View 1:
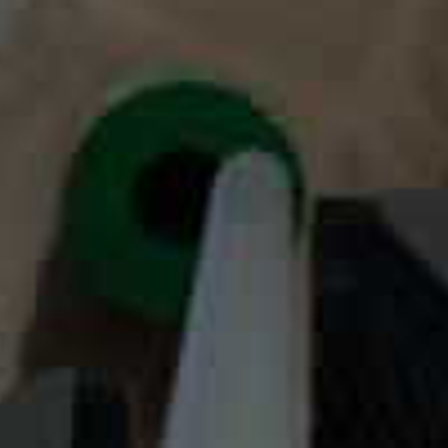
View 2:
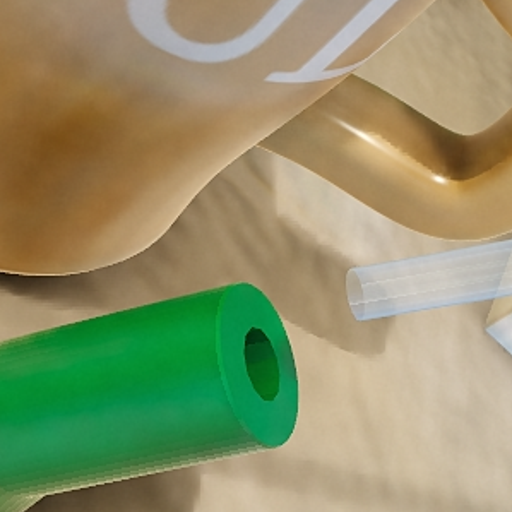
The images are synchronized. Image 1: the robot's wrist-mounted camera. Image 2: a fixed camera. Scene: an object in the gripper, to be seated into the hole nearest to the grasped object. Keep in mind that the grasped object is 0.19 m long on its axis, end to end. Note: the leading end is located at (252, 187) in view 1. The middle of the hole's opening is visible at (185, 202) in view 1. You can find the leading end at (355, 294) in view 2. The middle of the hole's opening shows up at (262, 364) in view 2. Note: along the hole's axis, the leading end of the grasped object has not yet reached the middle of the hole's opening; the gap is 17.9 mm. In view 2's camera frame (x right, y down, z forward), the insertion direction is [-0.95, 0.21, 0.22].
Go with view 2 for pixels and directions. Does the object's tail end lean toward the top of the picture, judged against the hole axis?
No
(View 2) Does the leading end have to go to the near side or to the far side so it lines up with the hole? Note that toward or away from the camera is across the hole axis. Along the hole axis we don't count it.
Far side
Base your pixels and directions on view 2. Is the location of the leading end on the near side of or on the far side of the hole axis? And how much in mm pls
1.6 mm to the near side
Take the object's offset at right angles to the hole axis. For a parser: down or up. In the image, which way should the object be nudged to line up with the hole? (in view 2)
down
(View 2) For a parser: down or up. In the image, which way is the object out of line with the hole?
up
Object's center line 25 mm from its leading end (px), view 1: (250, 216)
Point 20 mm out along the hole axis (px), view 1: (189, 222)
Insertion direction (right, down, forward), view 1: [-0.02, -0.04, 1.00]
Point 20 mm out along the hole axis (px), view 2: (382, 337)
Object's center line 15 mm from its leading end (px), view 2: (452, 277)
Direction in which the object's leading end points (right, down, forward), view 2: [-0.97, 0.15, 0.21]
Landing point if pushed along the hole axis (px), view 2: (247, 320)
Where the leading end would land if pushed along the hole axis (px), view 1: (244, 171)
